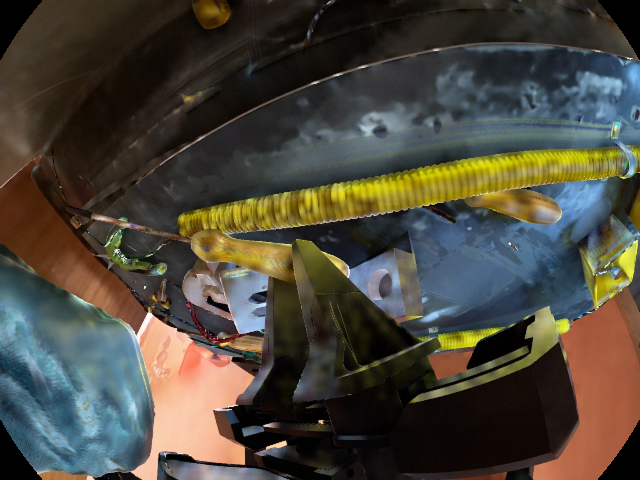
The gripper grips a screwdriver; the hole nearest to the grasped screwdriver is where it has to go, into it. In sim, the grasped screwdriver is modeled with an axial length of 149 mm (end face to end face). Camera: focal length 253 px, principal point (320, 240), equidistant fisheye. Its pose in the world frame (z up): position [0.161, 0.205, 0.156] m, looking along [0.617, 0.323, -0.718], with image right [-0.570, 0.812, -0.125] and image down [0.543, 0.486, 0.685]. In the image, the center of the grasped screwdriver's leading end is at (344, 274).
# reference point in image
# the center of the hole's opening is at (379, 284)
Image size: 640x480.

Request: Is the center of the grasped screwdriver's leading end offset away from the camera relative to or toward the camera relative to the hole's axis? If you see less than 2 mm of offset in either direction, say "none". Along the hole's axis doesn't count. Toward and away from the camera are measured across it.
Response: toward
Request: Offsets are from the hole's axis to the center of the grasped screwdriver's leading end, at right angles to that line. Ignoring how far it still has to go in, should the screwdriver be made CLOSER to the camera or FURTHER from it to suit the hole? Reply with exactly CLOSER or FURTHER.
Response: FURTHER
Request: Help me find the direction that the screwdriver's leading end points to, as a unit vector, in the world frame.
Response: [0.00, 0.94, -0.34]
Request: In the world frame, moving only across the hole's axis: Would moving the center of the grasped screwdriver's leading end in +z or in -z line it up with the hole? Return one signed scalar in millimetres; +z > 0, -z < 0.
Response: +0.2
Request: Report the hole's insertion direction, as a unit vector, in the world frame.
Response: [0.00, 0.94, -0.33]
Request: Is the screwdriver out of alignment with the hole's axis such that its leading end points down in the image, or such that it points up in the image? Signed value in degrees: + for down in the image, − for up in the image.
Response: -1
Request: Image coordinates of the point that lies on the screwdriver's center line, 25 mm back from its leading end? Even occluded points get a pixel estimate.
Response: (308, 267)
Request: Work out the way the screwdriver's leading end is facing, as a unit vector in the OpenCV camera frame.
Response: [0.81, 0.22, 0.55]
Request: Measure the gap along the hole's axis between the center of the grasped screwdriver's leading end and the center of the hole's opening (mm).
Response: 35.4 mm
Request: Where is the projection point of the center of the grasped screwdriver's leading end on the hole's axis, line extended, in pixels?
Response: (340, 277)
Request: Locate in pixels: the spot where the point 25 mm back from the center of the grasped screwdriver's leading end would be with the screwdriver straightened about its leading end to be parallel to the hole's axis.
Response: (308, 267)
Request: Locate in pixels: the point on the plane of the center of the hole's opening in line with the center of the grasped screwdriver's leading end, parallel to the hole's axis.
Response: (382, 281)
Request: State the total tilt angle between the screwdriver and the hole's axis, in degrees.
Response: 1°
